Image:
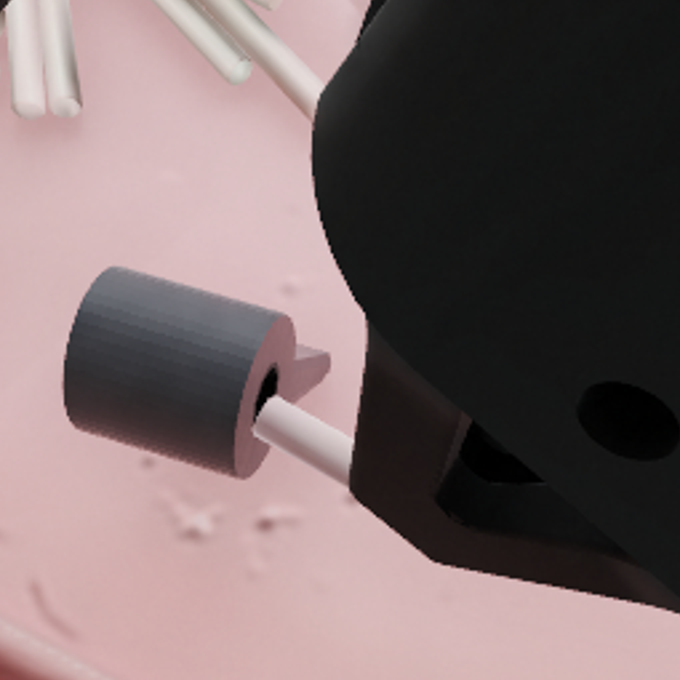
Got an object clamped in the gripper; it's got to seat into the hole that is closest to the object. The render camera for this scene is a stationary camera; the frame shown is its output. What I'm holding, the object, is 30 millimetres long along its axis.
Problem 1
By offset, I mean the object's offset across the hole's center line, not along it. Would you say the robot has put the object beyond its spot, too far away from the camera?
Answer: No

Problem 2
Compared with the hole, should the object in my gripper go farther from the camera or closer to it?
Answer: It should go farther from the camera.

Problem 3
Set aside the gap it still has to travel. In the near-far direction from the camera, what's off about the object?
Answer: It's too near the camera.

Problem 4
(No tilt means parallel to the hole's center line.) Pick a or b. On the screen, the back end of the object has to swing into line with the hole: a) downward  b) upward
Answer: b

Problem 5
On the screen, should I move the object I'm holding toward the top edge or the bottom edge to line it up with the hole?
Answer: top

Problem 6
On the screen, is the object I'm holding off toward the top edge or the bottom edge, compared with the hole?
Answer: bottom

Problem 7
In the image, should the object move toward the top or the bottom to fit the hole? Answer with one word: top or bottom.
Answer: top

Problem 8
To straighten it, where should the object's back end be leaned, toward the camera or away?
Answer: It should be leaned toward the camera.
